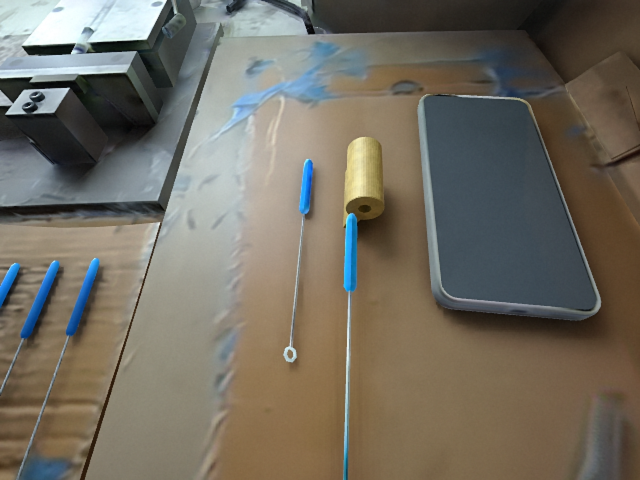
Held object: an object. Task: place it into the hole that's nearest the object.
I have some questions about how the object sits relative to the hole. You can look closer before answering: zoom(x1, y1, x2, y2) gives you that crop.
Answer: zoom(310, 180, 410, 280)
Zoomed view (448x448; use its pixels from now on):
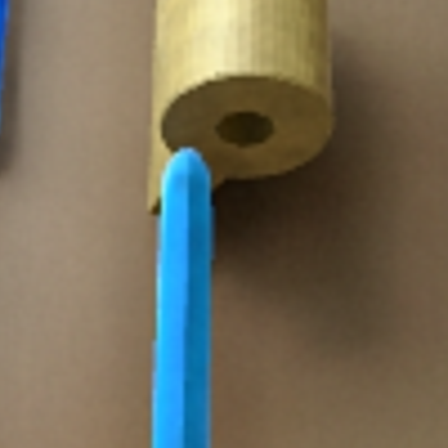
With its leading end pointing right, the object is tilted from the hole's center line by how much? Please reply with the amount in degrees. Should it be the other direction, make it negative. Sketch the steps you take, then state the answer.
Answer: Leading end at (187, 156)
30 mm back along its center line: (182, 371)
If it were straight, that would be at (182, 380)
The difference has a component of 0.1 px left
At about 9.24 px/mm, that's 0.1 / 9.24 = 0.0 mm
Its back end leans asin(0.0 / 30) = 0° that way
=> 0
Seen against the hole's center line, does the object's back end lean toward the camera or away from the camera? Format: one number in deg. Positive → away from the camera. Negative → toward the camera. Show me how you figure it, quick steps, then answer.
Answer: Leading end at (187, 156)
30 mm back along its center line: (182, 371)
If it were straight, that would be at (182, 380)
The difference has a component of 8.2 px toward the camera
At about 4.22 px/mm, that's 8.2 / 4.22 = 1.9 mm
Its back end leans asin(1.9 / 30) = 4° that way, so its leading end points away from the camera
=> -4
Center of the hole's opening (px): (245, 129)
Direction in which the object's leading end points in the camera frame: [0.08, -0.82, 0.57]
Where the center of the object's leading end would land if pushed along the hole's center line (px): (188, 127)
